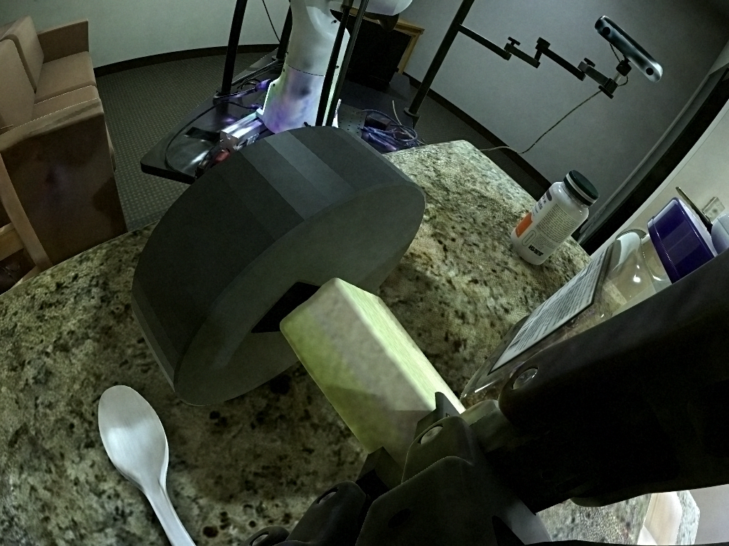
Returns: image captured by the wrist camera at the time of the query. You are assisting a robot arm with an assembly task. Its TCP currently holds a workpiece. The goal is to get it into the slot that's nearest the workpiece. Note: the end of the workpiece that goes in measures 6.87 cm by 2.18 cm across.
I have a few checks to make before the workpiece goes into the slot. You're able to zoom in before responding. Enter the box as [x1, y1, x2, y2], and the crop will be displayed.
[190, 140, 490, 440]
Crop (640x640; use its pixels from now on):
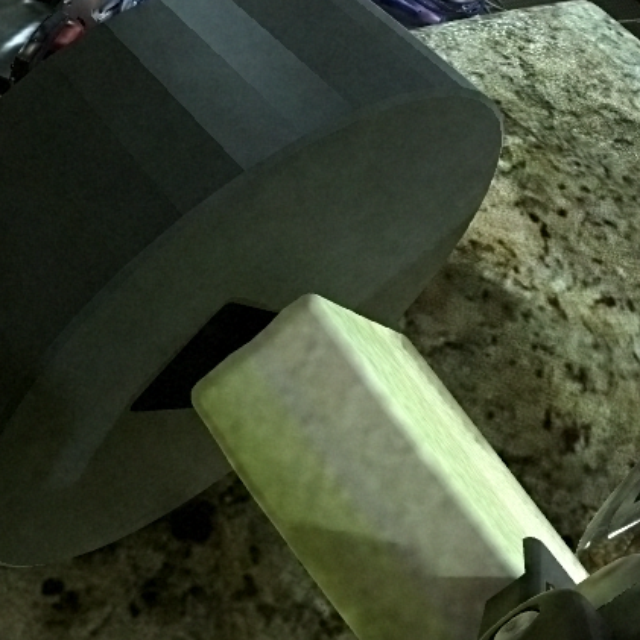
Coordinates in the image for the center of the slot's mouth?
[267, 363]
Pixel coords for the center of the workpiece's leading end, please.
[318, 353]
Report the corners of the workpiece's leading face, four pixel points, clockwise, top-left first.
[178, 388], [305, 284], [402, 330], [325, 391]
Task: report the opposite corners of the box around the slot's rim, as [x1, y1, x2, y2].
[123, 300, 358, 412]
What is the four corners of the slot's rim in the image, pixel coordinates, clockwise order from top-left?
[227, 300], [358, 332], [290, 399], [123, 412]
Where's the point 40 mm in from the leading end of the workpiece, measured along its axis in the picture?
[460, 544]
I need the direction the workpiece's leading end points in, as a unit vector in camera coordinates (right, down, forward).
[-0.59, -0.77, 0.25]
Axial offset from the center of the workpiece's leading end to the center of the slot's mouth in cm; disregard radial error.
0.66 cm
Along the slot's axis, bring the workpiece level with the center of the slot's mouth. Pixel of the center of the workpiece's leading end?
[292, 325]
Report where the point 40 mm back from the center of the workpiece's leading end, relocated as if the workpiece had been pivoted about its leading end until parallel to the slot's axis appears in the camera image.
[482, 527]
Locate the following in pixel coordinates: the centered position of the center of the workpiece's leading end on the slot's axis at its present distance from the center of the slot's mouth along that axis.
[290, 390]
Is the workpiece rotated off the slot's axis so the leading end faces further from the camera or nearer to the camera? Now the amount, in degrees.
nearer, 1°
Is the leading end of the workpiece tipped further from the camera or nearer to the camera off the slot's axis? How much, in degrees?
nearer, 1°
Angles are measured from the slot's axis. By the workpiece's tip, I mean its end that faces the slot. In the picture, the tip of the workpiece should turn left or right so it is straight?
left
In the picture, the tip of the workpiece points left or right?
right
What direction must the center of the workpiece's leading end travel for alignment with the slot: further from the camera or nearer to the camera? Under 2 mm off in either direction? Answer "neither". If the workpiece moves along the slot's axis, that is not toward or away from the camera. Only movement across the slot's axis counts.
further
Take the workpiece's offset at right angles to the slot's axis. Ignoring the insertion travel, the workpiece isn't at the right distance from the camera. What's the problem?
It's too close to the camera.
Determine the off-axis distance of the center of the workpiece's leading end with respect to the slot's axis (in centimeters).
1.10 cm
